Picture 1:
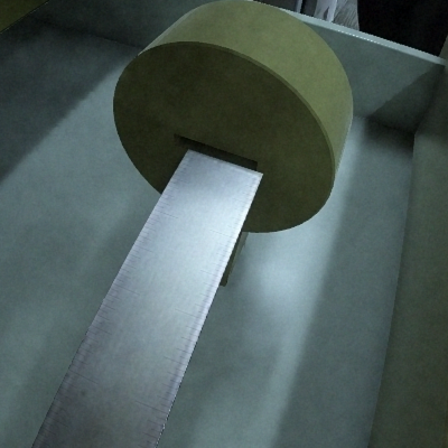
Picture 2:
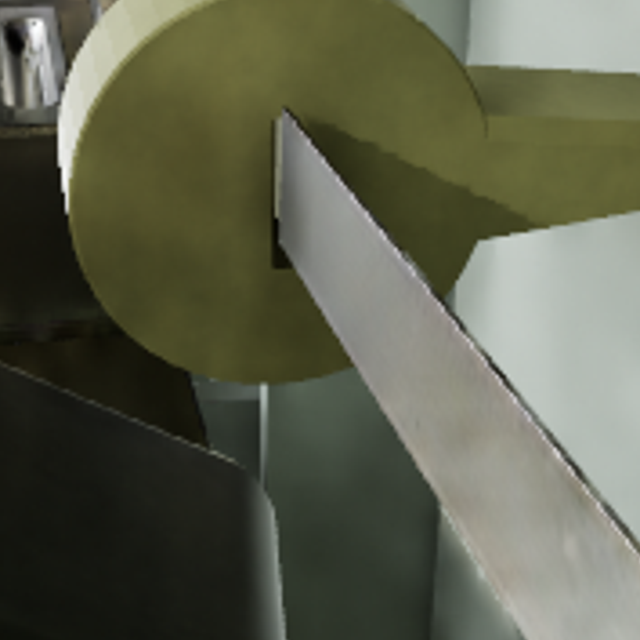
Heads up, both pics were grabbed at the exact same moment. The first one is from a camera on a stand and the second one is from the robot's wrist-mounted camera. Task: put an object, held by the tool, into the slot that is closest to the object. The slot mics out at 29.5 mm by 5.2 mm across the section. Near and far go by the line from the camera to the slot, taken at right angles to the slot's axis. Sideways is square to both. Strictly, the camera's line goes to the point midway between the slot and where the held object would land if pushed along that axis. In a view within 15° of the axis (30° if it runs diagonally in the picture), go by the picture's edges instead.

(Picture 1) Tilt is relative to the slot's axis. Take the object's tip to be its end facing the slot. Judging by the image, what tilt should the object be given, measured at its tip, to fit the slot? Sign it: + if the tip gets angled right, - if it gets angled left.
3°
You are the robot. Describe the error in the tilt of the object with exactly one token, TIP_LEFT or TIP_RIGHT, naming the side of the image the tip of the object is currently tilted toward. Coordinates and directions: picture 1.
TIP_LEFT
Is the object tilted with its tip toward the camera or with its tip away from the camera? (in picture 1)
It's tilted 2° with its tip toward the camera.
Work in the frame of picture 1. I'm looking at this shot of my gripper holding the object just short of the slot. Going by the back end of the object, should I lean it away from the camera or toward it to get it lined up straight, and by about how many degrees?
Toward the camera, 2°
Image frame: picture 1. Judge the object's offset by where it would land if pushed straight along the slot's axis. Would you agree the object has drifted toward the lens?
Yes
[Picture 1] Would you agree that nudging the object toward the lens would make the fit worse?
Yes
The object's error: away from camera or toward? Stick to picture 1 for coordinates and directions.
Toward the camera.
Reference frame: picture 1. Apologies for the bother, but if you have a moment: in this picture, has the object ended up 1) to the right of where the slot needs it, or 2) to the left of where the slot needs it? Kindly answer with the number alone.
1
